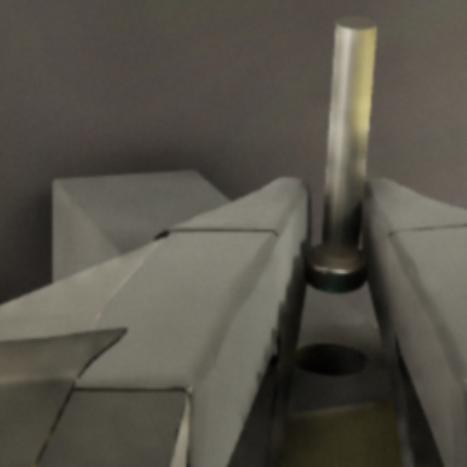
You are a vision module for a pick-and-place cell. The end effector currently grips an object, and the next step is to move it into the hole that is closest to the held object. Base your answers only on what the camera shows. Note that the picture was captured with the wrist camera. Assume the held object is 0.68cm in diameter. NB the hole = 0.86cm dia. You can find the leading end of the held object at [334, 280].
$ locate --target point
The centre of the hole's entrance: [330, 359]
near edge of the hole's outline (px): [329, 375]
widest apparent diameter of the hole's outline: 77 px
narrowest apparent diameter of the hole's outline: 32 px
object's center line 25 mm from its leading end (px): [350, 58]
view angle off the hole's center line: 65.8 deg
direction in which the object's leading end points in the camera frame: [-0.08, 0.87, 0.48]
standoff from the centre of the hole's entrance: 10.5 mm
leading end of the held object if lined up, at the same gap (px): [336, 271]
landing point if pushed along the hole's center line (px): [328, 369]
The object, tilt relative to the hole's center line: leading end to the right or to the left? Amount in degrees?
0.0 deg
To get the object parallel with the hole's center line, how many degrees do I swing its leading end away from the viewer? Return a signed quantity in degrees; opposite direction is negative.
-7.0
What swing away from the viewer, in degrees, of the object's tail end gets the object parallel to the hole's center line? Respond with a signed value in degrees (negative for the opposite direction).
+7.0
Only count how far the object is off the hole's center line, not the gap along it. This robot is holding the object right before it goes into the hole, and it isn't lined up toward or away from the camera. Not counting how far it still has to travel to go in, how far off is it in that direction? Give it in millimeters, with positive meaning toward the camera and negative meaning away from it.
+2.7 mm
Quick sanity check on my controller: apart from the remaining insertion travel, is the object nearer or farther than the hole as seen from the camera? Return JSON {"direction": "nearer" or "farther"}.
{"direction": "nearer"}
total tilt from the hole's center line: 7.0 deg
